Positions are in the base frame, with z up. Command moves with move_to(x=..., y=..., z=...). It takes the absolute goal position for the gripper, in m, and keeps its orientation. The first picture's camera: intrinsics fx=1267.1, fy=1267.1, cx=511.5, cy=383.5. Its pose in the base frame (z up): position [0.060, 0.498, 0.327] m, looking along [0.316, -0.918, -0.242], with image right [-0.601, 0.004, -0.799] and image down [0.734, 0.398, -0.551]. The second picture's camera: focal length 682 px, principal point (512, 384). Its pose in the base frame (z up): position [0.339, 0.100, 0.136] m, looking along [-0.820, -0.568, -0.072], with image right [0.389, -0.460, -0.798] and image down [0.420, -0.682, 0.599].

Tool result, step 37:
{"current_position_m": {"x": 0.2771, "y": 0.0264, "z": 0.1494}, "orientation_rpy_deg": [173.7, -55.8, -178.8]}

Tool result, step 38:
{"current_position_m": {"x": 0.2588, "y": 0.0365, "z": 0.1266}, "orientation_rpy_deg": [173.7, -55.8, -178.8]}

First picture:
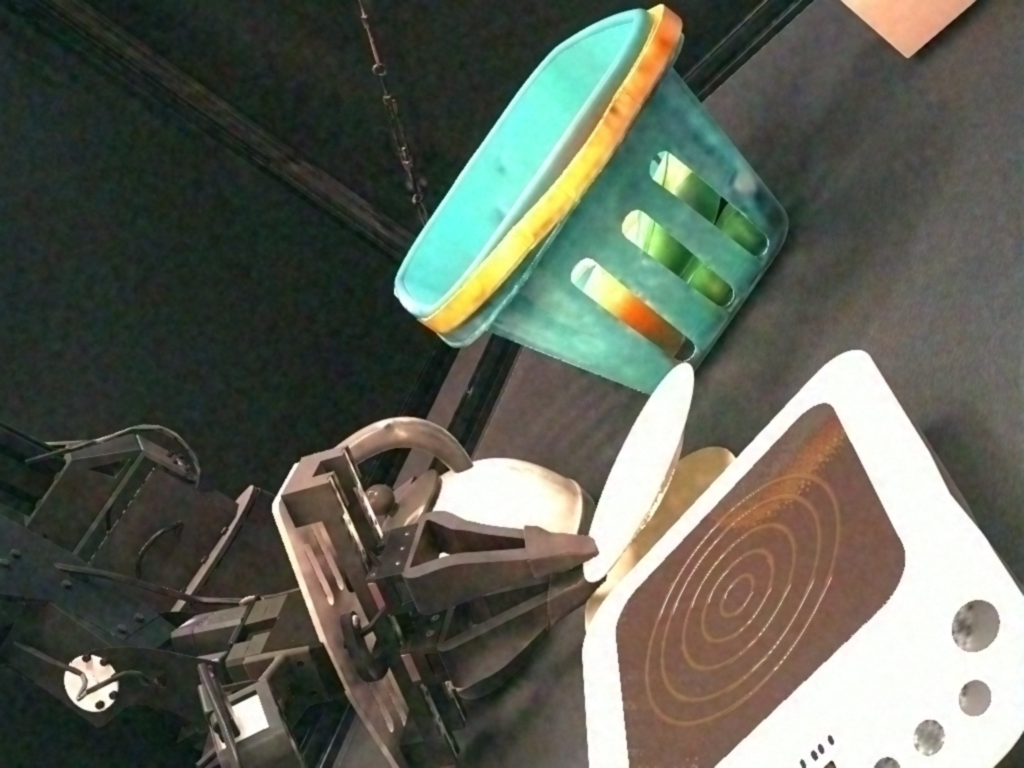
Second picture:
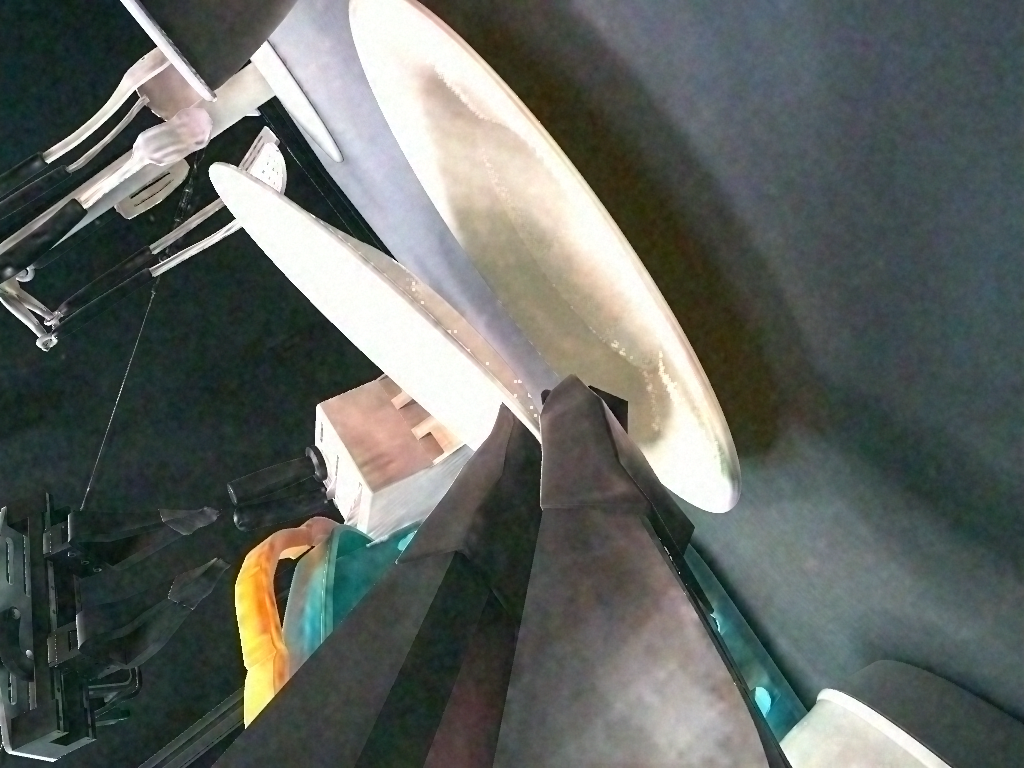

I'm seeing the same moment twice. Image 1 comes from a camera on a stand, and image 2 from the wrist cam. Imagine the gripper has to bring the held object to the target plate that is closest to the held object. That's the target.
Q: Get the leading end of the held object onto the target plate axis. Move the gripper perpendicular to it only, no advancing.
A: move_to(x=0.2790, y=0.0455, z=0.1266)
